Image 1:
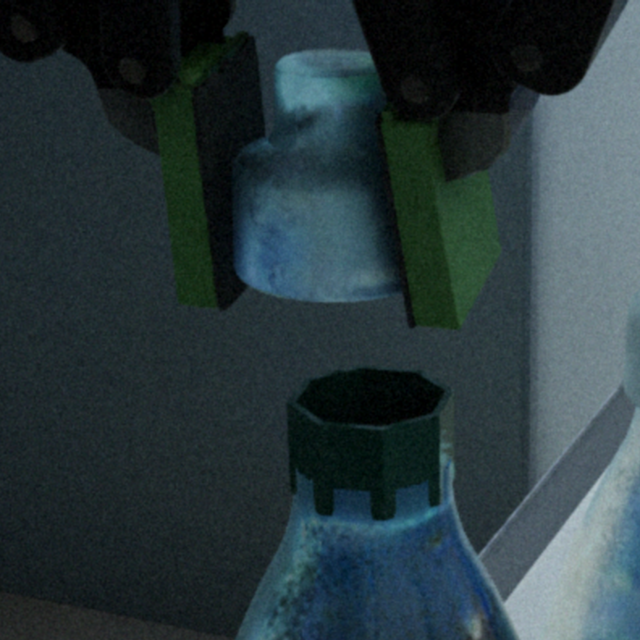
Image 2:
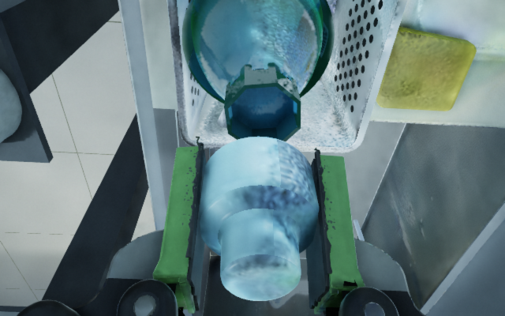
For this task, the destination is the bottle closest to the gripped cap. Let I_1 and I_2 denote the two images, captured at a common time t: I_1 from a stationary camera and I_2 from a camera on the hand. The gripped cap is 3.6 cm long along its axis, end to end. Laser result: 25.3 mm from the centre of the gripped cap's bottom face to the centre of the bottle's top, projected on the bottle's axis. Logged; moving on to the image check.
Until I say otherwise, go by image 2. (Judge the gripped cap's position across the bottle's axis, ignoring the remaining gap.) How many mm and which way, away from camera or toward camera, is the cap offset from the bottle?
6.8 mm away from the camera.
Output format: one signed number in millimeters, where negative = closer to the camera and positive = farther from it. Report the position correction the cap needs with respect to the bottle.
-6.8
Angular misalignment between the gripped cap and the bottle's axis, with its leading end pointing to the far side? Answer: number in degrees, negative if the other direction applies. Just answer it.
1
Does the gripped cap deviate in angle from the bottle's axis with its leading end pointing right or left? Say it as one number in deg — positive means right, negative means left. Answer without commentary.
0
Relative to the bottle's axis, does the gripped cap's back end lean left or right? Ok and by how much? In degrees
0°
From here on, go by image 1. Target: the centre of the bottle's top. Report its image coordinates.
[371, 396]
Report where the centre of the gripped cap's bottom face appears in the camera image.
[338, 270]
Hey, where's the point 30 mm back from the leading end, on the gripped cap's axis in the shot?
[334, 94]
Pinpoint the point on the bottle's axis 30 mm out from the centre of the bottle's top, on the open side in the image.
[367, 233]
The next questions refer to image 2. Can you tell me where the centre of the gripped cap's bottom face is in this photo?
[257, 179]
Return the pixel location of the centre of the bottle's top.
[263, 118]
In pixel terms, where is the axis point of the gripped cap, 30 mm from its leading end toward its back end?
[260, 260]
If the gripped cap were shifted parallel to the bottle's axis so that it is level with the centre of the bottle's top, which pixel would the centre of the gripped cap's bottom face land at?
[255, 134]
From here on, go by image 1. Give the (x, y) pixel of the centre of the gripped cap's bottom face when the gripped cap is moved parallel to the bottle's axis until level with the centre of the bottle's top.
[342, 409]
